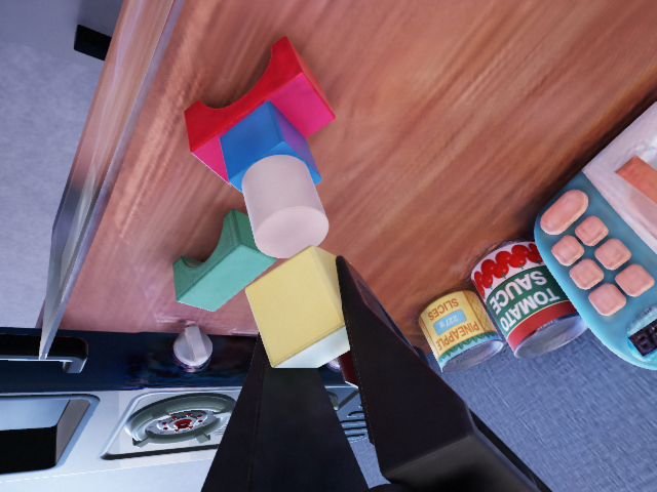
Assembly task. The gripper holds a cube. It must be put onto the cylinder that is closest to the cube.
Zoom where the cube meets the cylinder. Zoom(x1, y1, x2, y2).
zoom(170, 160, 420, 410)
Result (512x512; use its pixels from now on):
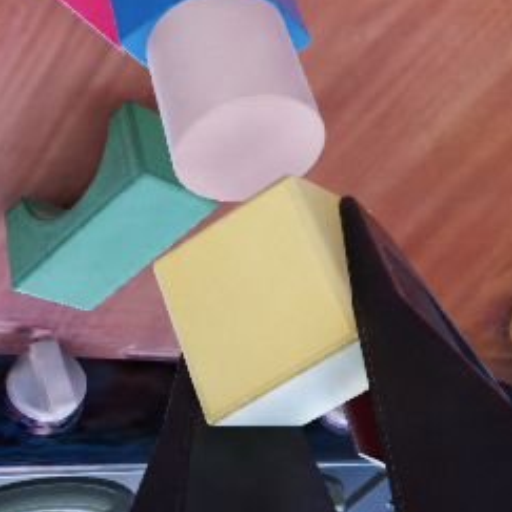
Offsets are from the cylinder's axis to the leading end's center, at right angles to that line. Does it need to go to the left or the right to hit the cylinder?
right
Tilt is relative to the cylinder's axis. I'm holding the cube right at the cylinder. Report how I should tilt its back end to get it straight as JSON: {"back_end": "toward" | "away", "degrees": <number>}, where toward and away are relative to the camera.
{"back_end": "toward", "degrees": 11}
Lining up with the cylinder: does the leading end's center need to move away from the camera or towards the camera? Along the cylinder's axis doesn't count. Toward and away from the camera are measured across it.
away
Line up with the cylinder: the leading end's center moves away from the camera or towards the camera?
away
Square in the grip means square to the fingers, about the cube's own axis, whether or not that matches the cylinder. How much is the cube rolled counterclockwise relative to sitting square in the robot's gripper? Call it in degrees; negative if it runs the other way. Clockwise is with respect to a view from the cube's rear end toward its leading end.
-1
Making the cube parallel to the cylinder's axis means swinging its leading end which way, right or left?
right
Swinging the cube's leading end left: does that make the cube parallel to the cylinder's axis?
no
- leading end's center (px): (266, 233)
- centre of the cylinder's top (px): (251, 152)
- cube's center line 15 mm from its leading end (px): (299, 311)
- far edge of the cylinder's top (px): (264, 197)
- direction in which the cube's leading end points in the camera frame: [-0.39, -0.82, 0.42]
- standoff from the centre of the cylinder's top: 19.7 mm
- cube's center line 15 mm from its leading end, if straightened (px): (288, 307)
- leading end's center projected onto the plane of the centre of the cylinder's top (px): (240, 148)
